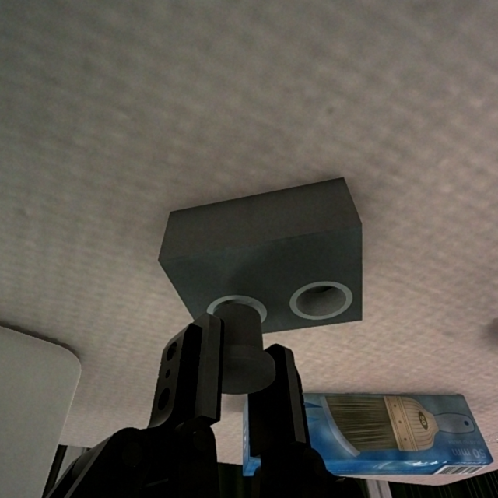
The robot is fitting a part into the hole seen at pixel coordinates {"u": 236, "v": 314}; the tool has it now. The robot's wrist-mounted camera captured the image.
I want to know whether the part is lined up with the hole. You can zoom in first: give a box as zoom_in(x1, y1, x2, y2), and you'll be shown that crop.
zoom_in(180, 210, 360, 390)
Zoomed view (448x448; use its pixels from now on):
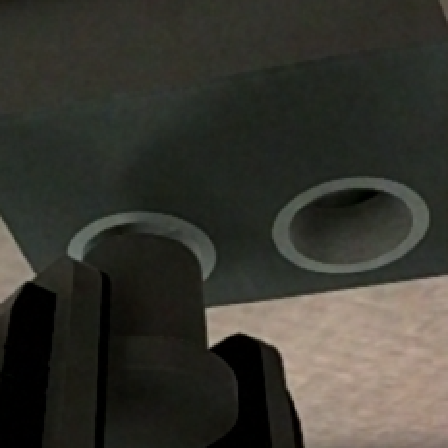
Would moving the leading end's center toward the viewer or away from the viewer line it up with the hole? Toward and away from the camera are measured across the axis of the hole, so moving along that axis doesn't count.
Away
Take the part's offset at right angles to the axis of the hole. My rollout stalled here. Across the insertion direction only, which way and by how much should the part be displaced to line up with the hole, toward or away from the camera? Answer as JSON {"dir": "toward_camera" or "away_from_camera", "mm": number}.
{"dir": "away_from_camera", "mm": 15.5}
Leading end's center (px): (140, 266)
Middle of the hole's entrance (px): (141, 259)
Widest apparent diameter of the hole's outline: 120 px
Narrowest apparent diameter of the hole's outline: 70 px
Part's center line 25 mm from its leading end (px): (138, 403)
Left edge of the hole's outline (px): (81, 258)
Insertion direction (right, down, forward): [-0.01, -0.69, 0.72]
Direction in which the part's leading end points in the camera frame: [-0.01, -0.69, 0.72]
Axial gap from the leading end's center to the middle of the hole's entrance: 12.4 mm
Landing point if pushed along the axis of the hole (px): (141, 209)
